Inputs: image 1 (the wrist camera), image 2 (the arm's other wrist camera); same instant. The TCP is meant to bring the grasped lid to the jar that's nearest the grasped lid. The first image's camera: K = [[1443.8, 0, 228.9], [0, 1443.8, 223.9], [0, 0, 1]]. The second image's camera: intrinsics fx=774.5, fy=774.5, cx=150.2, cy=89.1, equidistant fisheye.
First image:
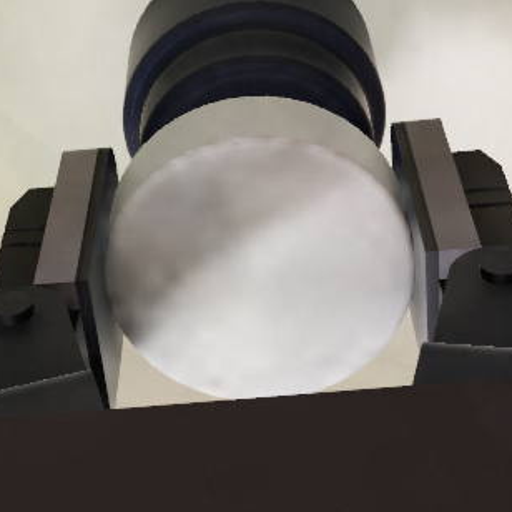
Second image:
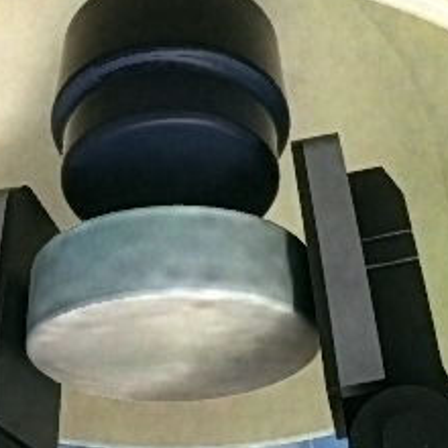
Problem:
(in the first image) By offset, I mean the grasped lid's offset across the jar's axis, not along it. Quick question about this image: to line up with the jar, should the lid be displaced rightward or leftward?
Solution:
It should be displaced rightward.
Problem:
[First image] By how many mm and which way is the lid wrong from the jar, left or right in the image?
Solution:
0.6 mm left
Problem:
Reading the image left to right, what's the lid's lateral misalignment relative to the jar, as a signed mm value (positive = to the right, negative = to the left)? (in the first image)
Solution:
-0.6 mm
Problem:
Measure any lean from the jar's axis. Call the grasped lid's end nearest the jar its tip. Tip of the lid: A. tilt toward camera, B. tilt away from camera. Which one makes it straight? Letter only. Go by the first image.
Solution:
A
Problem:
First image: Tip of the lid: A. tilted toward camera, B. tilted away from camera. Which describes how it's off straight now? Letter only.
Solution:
B
